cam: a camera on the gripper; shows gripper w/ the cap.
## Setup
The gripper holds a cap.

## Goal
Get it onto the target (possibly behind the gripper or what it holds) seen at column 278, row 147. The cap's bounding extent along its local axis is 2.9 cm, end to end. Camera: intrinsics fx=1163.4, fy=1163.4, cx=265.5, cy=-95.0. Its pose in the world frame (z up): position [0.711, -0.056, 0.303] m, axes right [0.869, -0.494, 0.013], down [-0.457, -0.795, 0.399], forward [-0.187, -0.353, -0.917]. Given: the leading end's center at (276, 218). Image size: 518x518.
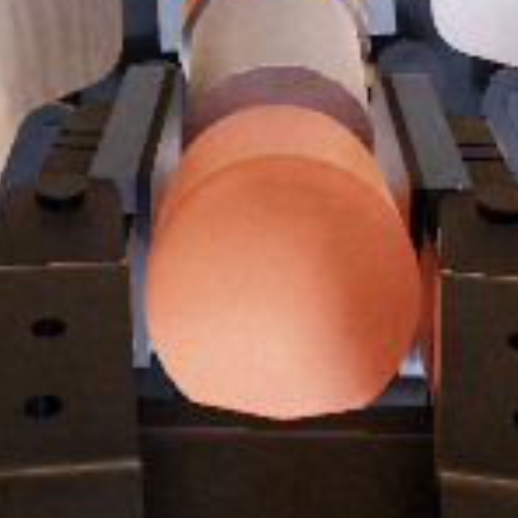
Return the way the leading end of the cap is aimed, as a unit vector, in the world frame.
[-0.20, -0.36, -0.91]
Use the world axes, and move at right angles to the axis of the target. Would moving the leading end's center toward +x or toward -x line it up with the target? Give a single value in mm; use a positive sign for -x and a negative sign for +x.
-2
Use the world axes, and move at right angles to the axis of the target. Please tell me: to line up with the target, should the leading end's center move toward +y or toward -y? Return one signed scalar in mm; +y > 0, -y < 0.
+4
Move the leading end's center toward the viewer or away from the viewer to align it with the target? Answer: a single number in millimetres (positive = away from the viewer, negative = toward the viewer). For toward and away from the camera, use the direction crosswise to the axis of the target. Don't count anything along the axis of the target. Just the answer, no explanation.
-4
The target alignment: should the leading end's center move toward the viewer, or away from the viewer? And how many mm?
toward, 4 mm
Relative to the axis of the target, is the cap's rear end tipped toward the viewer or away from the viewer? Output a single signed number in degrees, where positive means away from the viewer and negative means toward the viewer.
-24
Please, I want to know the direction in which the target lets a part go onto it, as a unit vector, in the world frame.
[0.00, 0.00, -1.00]
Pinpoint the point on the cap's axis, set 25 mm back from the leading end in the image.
(281, 284)
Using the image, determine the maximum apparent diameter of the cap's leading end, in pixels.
227 px
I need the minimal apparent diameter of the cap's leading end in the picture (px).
225 px
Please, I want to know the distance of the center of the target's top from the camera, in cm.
14.7 cm
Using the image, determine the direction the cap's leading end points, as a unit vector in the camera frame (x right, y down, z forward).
[-0.01, 0.01, 1.00]
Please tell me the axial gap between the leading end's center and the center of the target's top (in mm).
8 mm
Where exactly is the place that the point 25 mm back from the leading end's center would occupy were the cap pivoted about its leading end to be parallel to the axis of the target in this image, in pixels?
(282, 380)
